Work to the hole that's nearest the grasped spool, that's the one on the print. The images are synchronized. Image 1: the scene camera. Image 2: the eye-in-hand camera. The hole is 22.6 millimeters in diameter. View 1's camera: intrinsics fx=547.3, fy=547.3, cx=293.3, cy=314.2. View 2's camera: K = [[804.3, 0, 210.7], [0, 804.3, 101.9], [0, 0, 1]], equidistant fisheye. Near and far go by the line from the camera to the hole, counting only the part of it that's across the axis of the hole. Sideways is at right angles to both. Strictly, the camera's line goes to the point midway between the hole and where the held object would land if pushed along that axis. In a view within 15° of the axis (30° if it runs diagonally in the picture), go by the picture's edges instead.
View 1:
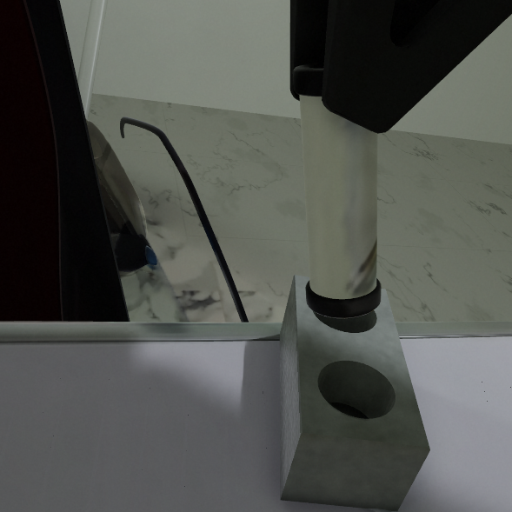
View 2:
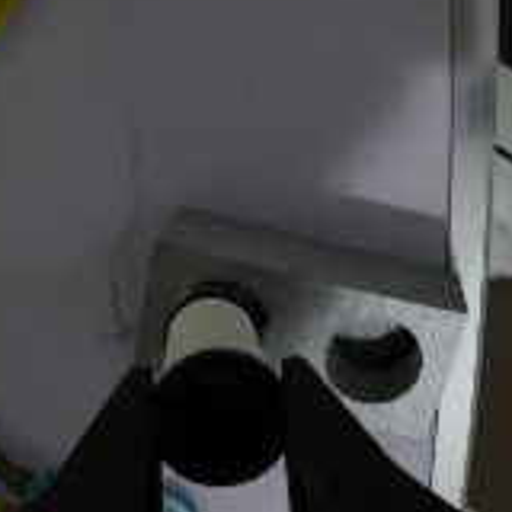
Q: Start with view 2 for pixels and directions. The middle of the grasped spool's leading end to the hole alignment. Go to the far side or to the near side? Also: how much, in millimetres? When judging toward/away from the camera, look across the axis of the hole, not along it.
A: 10.9 mm to the far side
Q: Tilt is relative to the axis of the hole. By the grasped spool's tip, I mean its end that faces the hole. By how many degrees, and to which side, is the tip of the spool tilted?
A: 5° to the left
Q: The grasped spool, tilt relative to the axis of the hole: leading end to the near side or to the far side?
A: far side
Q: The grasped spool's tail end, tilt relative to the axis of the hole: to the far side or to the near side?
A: near side
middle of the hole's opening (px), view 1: (356, 388)
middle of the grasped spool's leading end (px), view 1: (343, 301)
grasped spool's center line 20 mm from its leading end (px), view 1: (342, 224)
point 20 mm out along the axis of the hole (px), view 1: (377, 333)
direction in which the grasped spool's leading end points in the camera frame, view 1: [0.06, 0.87, 0.49]
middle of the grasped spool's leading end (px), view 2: (211, 334)
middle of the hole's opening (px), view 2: (221, 324)
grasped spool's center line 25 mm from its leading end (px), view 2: (210, 366)
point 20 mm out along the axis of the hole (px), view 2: (203, 363)
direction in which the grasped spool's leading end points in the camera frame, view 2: [0.01, 0.07, 1.00]
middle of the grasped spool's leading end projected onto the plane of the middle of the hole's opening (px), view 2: (235, 284)
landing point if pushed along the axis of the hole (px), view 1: (318, 380)
